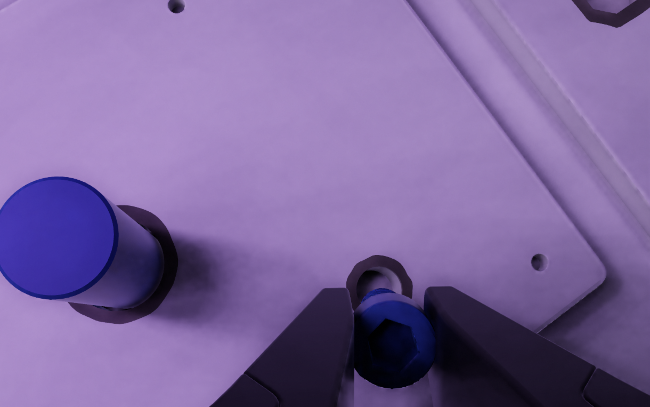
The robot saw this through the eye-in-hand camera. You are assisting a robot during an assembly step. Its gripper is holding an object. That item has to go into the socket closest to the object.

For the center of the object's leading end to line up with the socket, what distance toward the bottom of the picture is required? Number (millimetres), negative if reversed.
-4
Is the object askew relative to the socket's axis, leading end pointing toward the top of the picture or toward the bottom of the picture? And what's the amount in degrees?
Up, 10°
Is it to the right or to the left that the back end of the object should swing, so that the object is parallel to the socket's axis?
Right
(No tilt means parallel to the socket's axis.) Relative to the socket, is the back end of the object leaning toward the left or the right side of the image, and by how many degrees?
Toward the left side, 7 degrees
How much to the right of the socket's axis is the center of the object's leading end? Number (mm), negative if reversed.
0
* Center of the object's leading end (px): [381, 309]
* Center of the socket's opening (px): [379, 289]
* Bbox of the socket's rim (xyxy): [356, 266, 402, 313]
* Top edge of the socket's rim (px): [379, 266]
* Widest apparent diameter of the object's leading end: 45 px
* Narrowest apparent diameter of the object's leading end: 44 px
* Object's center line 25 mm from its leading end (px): [390, 336]
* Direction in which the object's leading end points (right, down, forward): [0.05, -0.01, 1.00]
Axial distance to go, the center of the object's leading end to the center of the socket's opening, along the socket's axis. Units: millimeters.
Can't tell exactly when looking along the axis: probably 2 to 16 mm. A look from the side would settle it.
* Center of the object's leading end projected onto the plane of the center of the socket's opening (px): [377, 310]
